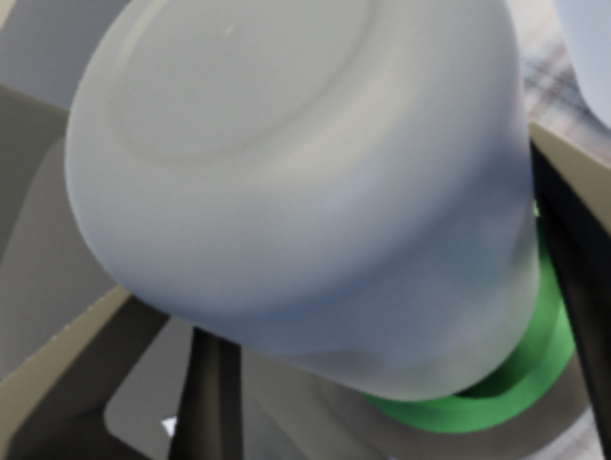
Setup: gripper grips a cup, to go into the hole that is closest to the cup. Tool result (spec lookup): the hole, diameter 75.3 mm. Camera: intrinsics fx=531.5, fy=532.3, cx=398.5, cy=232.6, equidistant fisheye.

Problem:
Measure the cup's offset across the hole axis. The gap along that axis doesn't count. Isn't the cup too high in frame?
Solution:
Yes

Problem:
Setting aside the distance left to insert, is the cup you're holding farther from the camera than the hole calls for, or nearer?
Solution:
Farther

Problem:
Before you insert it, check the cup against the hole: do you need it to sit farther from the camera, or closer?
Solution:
Closer

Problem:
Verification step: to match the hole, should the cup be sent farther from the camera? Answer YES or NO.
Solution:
NO

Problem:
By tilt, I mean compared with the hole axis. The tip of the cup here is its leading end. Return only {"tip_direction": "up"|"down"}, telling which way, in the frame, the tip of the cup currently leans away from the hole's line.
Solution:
{"tip_direction": "down"}

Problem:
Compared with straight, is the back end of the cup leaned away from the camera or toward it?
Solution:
Toward the camera
